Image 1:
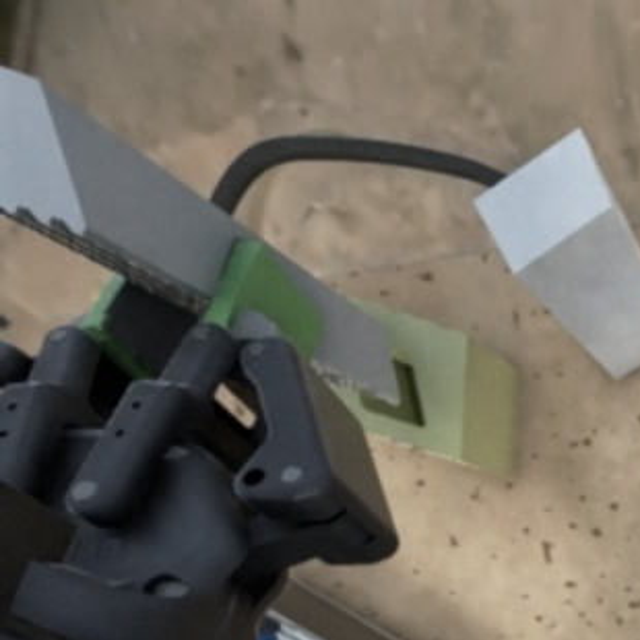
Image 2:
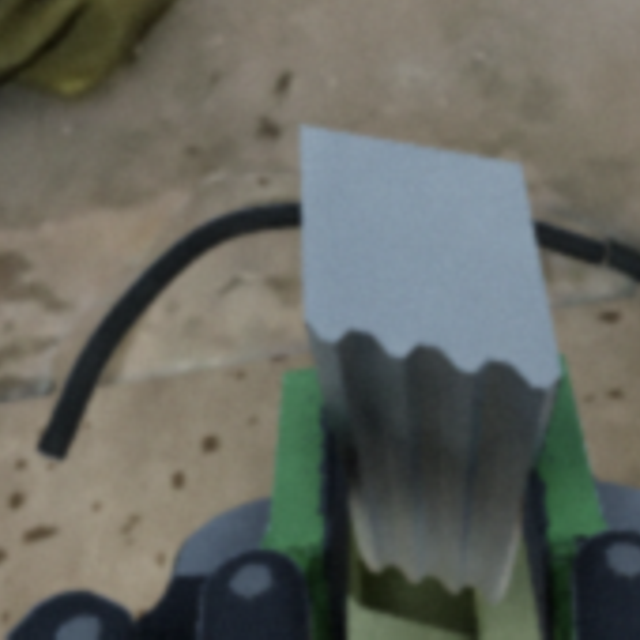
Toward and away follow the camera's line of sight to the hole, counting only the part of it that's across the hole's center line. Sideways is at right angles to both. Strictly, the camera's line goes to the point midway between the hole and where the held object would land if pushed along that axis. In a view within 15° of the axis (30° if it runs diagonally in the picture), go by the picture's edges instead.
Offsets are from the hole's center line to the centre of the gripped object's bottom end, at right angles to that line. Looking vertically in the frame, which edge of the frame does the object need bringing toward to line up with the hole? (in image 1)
The bottom edge
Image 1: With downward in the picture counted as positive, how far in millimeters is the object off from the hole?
-4.4 mm
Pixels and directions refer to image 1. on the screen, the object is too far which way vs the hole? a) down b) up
b
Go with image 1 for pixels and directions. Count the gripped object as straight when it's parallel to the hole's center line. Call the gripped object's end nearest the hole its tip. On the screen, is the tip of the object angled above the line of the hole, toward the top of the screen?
No
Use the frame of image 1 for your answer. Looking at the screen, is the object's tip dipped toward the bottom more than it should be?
Yes
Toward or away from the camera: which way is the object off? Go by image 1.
Toward the camera
